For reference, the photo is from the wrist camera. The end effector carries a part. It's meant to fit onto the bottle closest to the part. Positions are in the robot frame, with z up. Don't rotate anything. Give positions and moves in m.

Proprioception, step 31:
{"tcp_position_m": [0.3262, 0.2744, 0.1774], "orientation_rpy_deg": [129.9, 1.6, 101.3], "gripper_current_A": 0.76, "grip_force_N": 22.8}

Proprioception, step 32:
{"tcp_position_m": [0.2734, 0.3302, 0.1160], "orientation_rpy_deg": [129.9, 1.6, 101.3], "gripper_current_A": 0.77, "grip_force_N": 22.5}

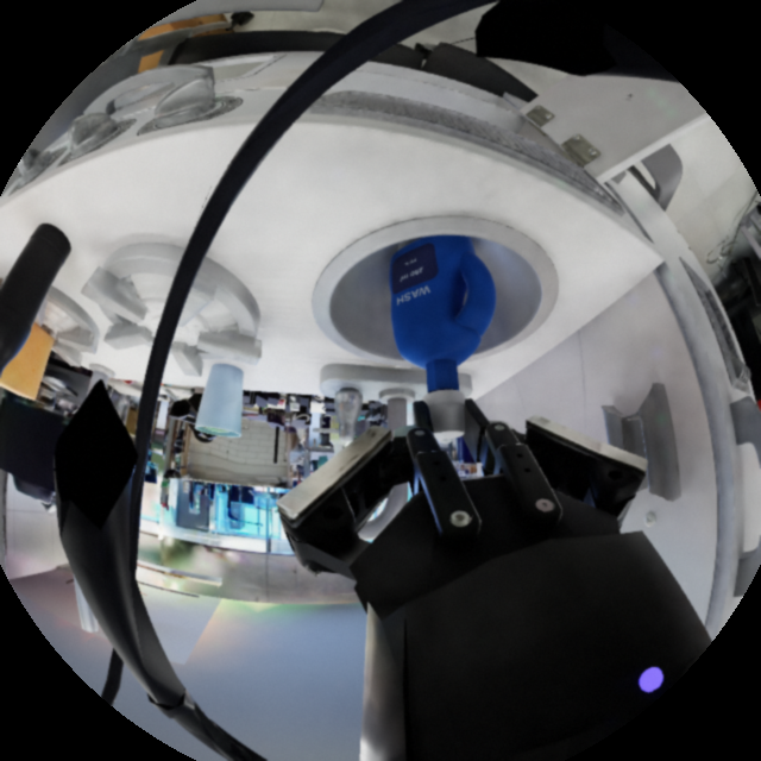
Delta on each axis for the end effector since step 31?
[-0.0528, 0.0558, -0.0614]

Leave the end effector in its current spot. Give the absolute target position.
[0.2734, 0.3302, 0.1160]
